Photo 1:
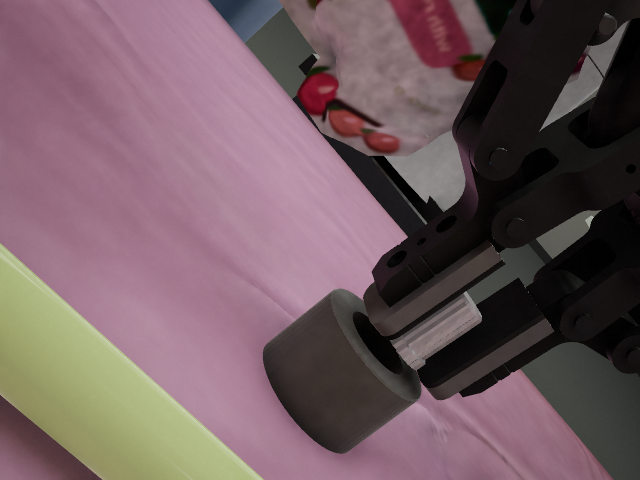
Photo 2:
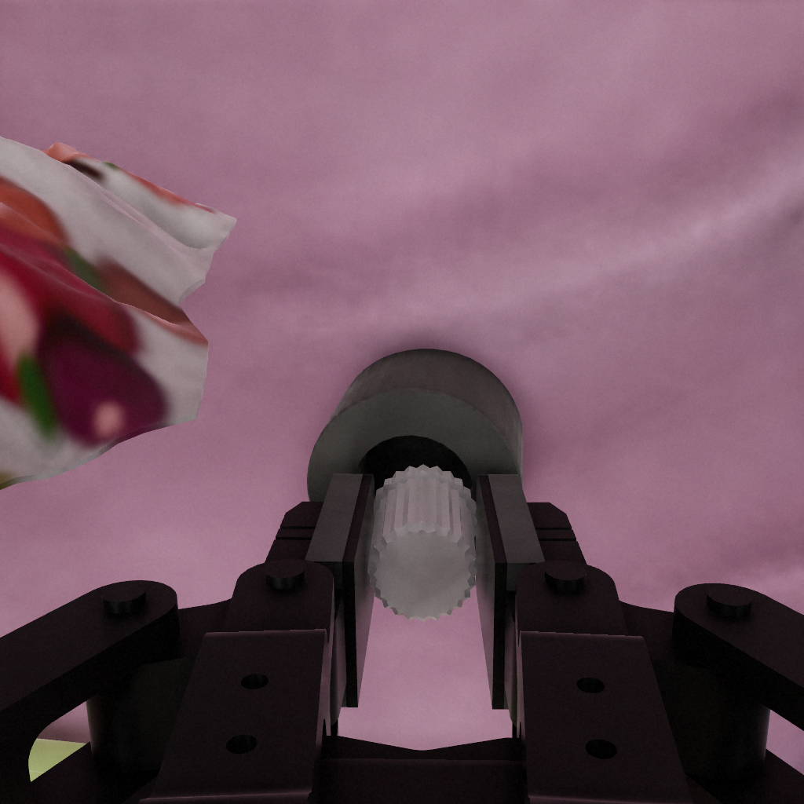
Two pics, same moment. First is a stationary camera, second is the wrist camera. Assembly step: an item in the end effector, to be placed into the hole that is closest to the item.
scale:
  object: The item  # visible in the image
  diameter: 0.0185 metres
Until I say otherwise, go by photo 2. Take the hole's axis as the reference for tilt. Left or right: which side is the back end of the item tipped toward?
Right
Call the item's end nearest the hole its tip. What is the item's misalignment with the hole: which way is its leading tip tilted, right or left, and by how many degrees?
Left, 5 degrees
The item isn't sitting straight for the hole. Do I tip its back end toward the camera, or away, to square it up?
Away
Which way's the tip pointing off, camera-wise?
Away from the camera.
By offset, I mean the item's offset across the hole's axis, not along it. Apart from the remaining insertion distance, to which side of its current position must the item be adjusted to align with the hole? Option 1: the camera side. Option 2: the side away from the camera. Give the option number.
1
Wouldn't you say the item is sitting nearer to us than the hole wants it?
No
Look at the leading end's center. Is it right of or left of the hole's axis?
right
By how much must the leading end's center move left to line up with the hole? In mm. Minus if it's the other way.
2.9
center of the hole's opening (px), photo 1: (377, 342)
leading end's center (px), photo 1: (397, 342)
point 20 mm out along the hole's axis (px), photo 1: (433, 300)
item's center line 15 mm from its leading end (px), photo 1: (441, 312)
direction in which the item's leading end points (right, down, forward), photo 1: [-0.80, 0.57, 0.16]
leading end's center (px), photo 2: (423, 515)
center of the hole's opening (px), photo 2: (412, 492)
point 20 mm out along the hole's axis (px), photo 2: (397, 545)
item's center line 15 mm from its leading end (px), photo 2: (422, 551)
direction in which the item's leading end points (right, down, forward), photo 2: [0.03, -0.26, 0.96]
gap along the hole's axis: 4.7 mm
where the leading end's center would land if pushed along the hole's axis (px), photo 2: (426, 503)
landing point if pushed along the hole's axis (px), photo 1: (384, 352)
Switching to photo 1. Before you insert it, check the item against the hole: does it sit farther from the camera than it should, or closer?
Closer
